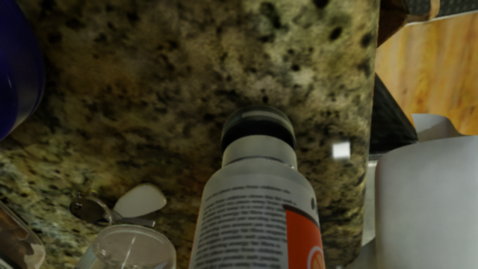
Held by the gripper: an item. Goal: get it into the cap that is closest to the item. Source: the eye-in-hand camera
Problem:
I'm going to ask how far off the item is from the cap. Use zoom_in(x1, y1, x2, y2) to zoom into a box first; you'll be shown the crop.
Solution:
zoom_in(150, 49, 370, 269)
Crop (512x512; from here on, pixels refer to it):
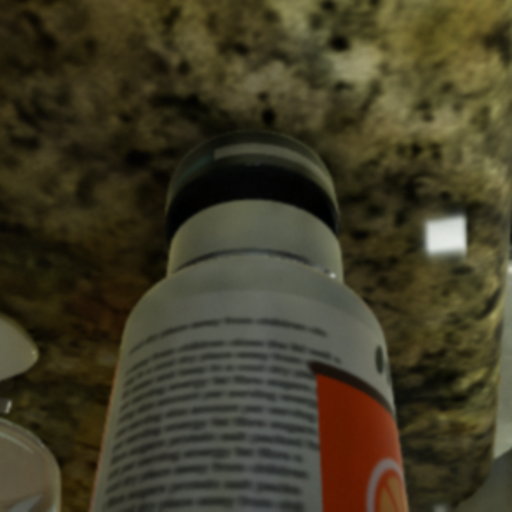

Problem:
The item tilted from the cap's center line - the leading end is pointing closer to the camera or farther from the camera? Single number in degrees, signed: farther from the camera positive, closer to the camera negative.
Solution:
-6

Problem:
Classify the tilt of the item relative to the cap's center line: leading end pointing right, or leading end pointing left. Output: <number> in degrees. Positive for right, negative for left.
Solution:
+2

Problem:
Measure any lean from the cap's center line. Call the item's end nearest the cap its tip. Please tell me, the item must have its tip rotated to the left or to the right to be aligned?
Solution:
To the left.
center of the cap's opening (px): (251, 234)
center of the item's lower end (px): (254, 259)
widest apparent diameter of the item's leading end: 171 px
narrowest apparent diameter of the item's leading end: 109 px
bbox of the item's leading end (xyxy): [170, 199, 340, 308]
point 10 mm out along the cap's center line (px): (251, 265)
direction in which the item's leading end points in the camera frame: [0.07, -0.71, 0.70]
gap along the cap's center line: 8.2 mm
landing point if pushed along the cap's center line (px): (254, 233)
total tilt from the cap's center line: 7°
